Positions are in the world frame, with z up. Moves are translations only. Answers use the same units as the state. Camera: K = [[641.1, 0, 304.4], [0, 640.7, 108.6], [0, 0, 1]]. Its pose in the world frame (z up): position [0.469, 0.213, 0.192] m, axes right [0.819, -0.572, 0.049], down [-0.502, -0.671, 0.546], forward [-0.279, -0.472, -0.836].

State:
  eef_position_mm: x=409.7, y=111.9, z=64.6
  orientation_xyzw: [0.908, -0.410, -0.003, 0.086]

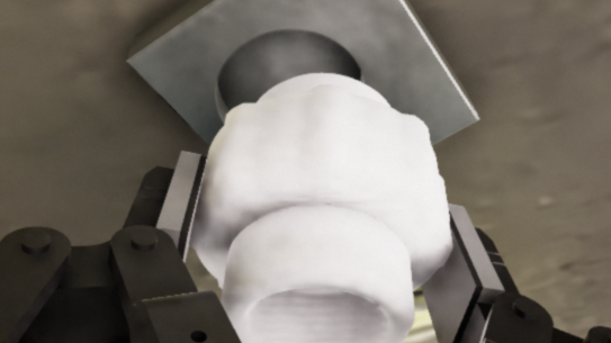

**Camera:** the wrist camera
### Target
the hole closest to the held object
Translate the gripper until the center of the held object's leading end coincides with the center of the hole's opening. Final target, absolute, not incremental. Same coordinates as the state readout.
x=405.0, y=121.1, z=56.3
